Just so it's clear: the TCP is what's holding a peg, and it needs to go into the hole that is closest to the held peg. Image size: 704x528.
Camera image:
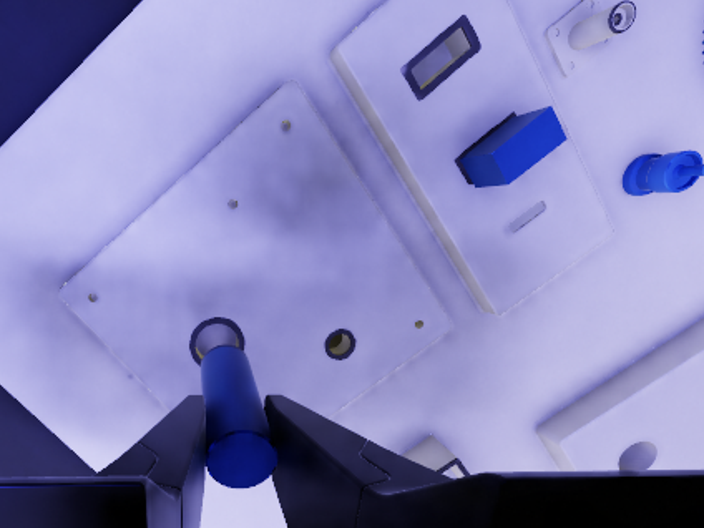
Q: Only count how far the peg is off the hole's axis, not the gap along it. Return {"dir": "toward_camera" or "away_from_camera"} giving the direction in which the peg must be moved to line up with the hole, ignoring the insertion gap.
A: {"dir": "away_from_camera"}

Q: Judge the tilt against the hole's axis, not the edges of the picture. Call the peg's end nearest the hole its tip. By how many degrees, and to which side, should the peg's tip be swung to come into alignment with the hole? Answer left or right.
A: 3 degrees, left

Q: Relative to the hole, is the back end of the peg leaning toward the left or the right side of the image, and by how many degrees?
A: Toward the left side, 3 degrees

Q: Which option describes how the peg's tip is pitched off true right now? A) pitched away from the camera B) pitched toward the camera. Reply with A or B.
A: B

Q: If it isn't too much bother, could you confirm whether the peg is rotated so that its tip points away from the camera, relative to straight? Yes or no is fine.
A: No

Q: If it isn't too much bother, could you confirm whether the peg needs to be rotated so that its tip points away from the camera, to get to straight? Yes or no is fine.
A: Yes
